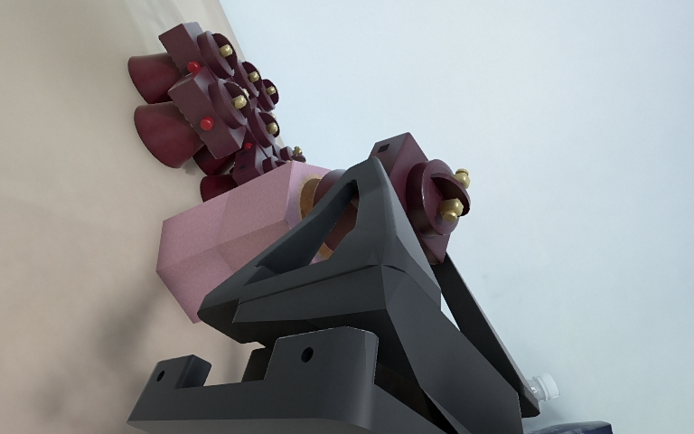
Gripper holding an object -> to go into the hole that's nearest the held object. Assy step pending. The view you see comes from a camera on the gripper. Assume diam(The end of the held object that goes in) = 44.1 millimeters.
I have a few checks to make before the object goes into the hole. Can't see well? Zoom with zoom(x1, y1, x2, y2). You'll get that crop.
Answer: zoom(260, 80, 550, 370)
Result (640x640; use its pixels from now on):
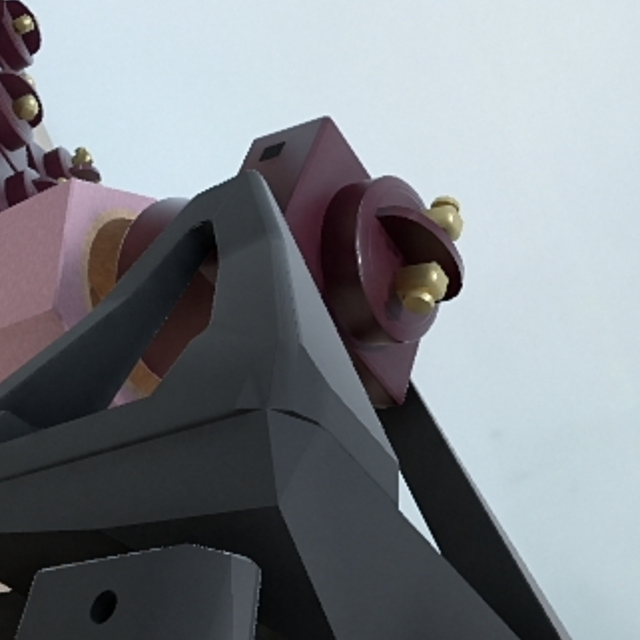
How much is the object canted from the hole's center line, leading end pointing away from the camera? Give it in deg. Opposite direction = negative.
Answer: 17
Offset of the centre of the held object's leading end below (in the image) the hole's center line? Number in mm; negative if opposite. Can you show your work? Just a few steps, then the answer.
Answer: Leading end at [188, 293], hole at [149, 308]
Gap along the axis ≈ 11.0 mm
Pushed straight in, it lands at [149, 307]
Its miss has a component of 0.9 px up in the image
Scale that way ≈ 4.26 px/mm
Offset = 0.9 / 4.26 = 0.2 mm
So: -0.2
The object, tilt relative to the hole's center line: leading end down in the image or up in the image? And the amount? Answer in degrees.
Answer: up, 8°
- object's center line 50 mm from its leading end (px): [382, 261]
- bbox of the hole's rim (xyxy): [87, 218, 200, 401]
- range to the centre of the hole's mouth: 18.2 cm
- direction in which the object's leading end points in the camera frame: [-0.72, 0.11, 0.69]
